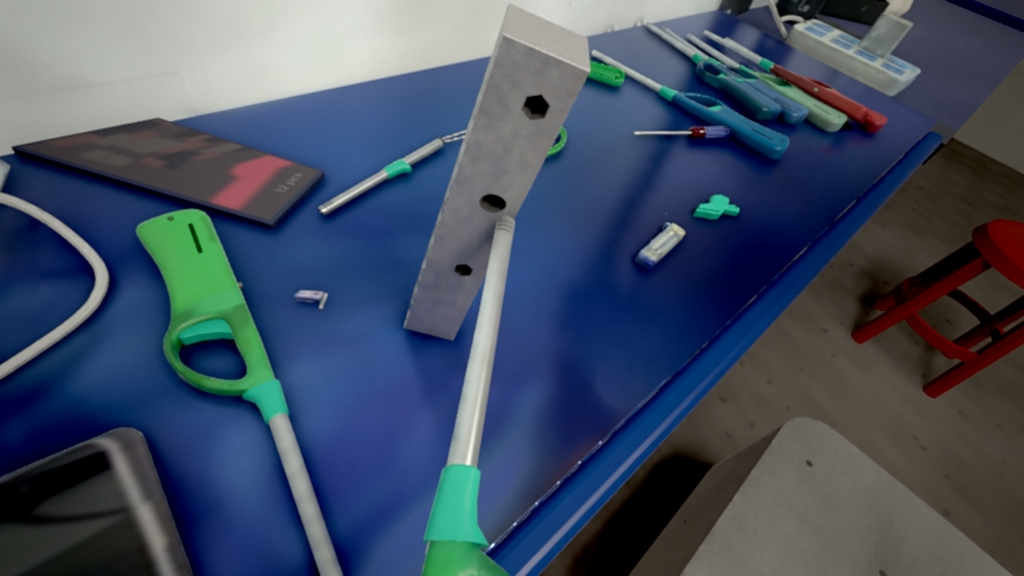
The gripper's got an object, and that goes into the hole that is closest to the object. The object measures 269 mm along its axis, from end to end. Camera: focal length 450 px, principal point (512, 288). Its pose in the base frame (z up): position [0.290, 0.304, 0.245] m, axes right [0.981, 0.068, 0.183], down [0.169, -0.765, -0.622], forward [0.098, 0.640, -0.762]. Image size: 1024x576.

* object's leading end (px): (506, 220)
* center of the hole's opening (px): (493, 203)
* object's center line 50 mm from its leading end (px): (493, 311)
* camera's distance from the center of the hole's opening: 20.1 cm
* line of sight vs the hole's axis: 40 degrees
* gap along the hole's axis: 3 mm
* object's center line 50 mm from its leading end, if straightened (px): (496, 309)
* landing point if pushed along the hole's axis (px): (506, 215)
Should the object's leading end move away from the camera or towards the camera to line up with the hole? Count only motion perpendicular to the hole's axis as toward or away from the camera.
towards
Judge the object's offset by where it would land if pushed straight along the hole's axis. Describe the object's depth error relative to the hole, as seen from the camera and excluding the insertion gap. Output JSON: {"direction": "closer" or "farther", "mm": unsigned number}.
{"direction": "farther", "mm": 6}
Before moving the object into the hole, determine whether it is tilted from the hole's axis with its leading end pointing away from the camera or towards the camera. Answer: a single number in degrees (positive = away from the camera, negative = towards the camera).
-1
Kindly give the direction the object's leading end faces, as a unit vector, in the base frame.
[0.01, 1.00, 0.03]
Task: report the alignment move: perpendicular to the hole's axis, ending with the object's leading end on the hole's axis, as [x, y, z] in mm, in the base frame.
[-7.1, 0.0, 5.6]
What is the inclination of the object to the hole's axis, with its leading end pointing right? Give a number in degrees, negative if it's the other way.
1
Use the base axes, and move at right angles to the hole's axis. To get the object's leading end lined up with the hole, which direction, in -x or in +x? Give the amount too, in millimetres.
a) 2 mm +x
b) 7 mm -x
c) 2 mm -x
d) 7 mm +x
b
